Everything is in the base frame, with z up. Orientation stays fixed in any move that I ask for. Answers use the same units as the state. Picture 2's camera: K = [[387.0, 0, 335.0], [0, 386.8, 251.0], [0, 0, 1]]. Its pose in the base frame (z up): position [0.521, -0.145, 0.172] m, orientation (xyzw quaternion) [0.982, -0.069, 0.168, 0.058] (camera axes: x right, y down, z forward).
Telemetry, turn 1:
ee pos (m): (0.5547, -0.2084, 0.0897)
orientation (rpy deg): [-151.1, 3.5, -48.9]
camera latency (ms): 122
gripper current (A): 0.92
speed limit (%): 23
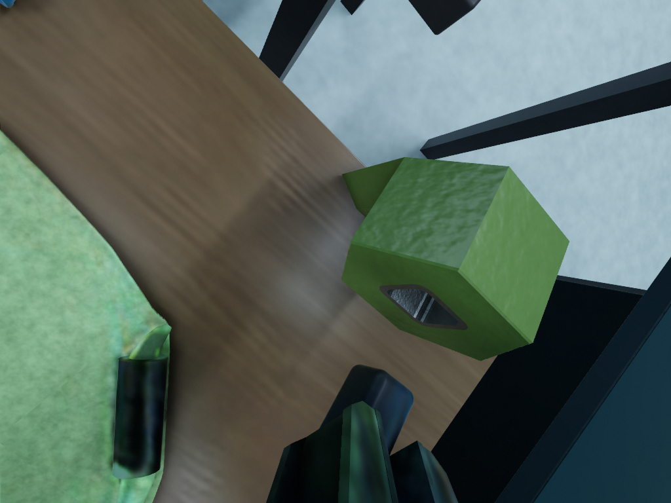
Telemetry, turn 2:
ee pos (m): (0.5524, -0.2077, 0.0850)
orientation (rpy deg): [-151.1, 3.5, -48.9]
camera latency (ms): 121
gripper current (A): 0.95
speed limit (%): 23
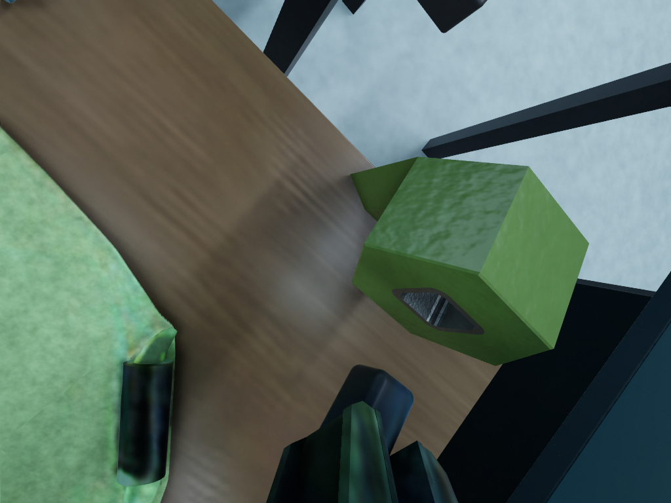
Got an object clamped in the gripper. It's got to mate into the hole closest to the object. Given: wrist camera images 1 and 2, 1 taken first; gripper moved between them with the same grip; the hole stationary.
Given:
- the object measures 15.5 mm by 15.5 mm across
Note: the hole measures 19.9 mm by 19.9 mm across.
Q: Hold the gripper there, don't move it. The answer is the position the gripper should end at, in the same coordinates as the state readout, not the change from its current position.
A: (0.5524, -0.2077, 0.0850)
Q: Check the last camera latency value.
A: 121 ms
